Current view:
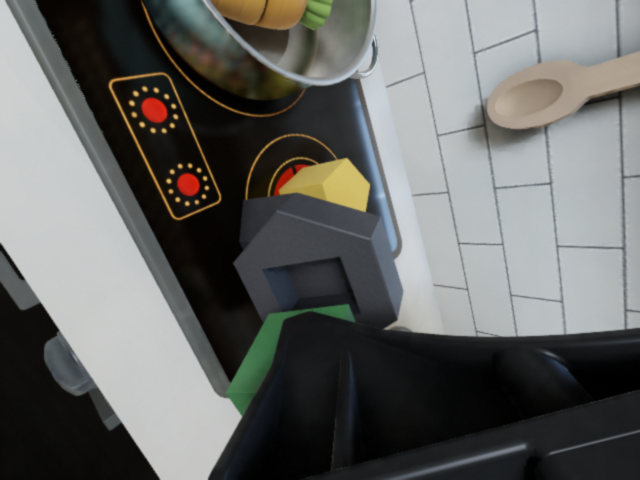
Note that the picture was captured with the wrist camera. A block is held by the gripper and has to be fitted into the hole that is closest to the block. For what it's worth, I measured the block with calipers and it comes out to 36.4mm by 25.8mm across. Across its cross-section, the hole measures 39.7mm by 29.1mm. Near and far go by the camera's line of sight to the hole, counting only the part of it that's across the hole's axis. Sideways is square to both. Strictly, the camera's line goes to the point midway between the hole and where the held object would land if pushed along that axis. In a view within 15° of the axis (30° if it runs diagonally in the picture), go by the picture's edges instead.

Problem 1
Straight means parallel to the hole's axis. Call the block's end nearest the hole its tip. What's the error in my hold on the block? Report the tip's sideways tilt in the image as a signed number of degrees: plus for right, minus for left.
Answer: -5°
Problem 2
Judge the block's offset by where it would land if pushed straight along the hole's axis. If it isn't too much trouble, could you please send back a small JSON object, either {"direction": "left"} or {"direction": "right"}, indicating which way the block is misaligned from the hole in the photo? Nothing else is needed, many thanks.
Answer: {"direction": "right"}
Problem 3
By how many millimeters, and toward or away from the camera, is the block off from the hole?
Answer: 5.7 mm away from the camera.
